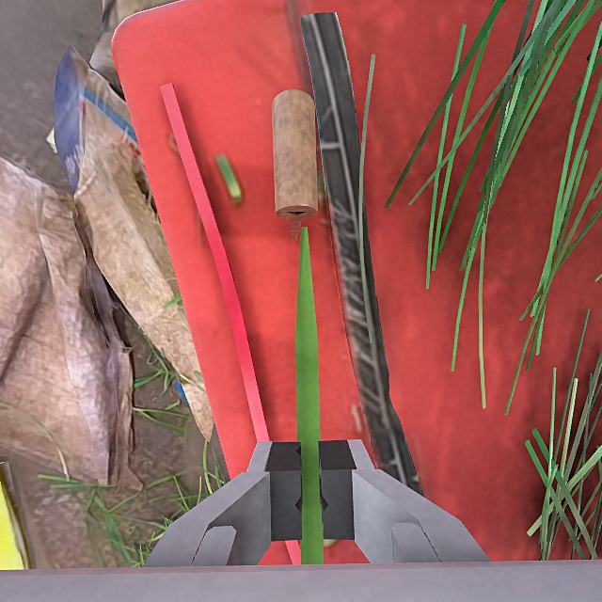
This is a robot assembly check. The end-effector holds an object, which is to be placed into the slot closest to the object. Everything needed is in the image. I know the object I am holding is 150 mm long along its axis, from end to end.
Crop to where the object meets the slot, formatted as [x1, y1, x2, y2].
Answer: [220, 180, 350, 310]
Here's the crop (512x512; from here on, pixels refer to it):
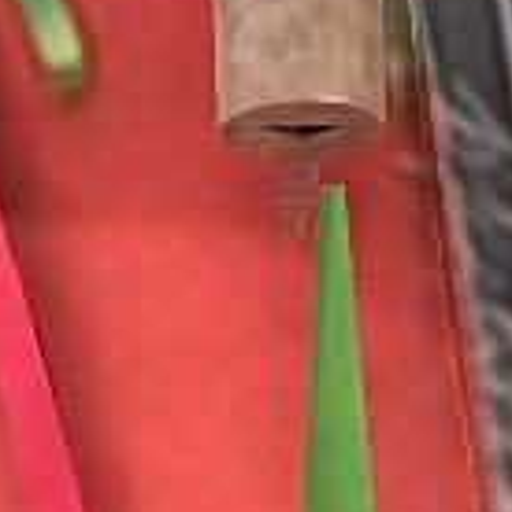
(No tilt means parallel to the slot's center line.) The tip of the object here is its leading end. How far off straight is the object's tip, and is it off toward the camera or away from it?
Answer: 4.4°, away from the camera
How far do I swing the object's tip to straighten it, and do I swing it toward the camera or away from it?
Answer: 4.4°, toward the camera
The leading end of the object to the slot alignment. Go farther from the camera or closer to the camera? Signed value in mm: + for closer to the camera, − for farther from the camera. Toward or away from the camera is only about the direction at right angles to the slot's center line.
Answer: -4
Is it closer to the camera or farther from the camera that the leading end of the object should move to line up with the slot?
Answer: farther
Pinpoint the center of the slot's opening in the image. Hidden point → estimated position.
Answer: (302, 132)
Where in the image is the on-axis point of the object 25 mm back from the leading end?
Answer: (338, 471)
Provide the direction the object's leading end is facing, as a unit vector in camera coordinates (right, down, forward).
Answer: [-0.03, -1.00, 0.04]
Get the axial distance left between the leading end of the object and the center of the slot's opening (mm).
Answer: 6 mm
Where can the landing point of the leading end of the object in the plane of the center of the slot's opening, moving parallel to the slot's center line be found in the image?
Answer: (328, 115)
